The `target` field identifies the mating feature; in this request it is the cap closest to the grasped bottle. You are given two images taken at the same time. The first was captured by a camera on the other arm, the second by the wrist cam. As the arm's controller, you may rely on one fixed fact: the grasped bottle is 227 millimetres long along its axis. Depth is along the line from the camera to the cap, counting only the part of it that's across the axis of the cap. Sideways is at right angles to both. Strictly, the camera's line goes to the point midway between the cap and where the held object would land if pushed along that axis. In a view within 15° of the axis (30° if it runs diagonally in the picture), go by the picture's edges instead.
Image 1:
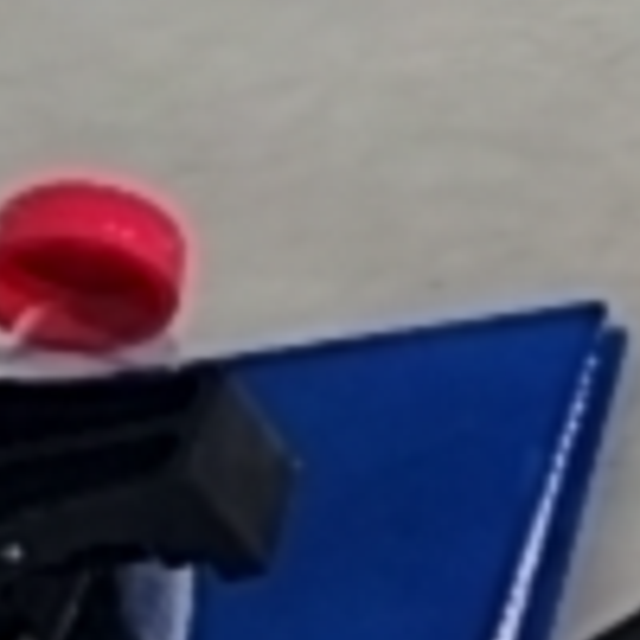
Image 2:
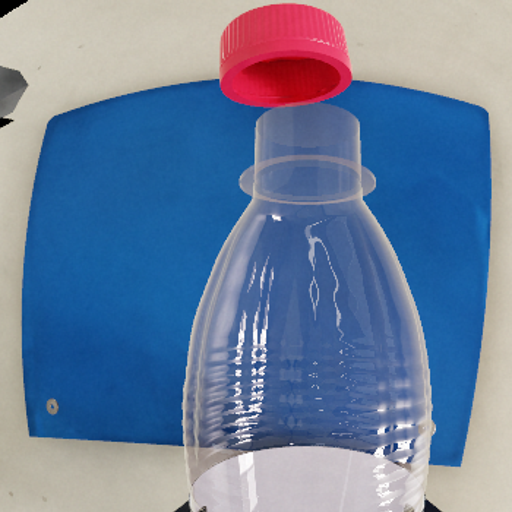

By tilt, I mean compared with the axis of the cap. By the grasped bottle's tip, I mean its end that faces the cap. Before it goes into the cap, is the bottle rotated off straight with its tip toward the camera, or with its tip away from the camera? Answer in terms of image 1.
It's rotated with its tip away from the camera.
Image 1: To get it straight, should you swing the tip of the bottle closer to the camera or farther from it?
closer
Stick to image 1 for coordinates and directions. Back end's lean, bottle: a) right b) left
b
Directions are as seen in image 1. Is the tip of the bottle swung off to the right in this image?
Yes.
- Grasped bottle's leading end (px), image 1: (99, 349)
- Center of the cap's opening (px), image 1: (75, 295)
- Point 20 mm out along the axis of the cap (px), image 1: (54, 369)
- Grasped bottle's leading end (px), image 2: (307, 126)
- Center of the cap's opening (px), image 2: (286, 82)
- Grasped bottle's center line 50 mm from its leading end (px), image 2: (307, 312)
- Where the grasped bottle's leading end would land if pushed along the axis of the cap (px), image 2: (304, 86)
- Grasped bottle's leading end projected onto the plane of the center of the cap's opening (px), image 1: (111, 302)
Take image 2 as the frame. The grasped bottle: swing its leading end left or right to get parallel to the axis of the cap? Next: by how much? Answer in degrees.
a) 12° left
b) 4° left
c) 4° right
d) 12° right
b
